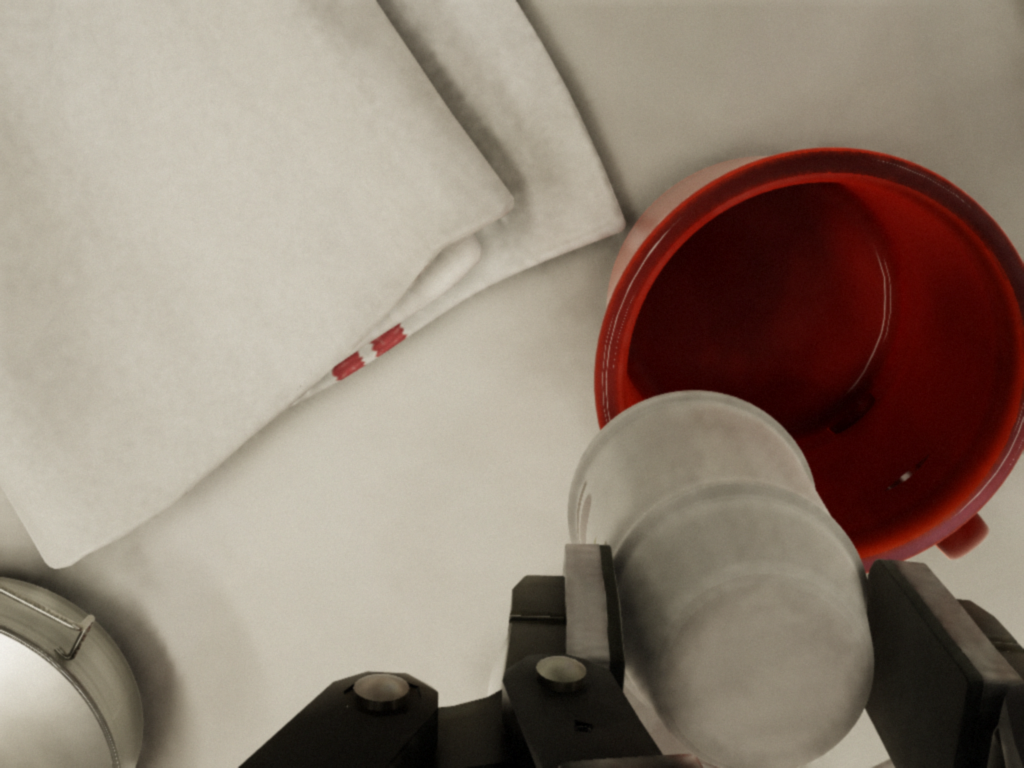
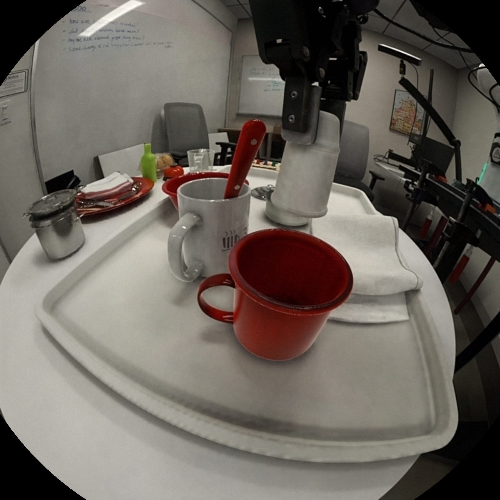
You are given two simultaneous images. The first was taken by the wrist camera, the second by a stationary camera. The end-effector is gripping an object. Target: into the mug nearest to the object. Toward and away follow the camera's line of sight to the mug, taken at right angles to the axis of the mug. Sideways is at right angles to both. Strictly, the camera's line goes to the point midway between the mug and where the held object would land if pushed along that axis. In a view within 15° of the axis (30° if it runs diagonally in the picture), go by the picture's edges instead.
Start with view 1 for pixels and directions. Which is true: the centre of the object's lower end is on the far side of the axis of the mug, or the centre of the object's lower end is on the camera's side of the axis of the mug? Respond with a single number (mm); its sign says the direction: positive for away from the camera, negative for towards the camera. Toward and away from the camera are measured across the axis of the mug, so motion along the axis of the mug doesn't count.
0.3

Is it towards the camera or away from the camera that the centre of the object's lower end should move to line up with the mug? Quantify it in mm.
towards, 0.3 mm

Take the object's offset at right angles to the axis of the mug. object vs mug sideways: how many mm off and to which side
34.0 mm, left

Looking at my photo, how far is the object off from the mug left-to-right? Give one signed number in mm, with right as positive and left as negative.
-34.0 mm

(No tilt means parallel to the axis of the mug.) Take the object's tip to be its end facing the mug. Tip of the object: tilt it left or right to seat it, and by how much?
Right by 2°

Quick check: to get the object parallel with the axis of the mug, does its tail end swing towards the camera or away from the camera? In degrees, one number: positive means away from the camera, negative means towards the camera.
3
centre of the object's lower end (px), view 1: (690, 510)
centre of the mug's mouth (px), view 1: (816, 376)
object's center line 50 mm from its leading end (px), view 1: (736, 614)
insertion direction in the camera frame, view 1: [0.03, -0.25, 0.97]
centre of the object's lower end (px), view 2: (299, 203)
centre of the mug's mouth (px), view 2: (294, 260)
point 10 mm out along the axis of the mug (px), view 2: (296, 248)
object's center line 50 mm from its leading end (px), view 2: (313, 141)
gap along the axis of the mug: 29.2 mm
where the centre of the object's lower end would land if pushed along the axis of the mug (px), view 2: (292, 235)
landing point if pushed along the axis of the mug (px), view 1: (673, 460)
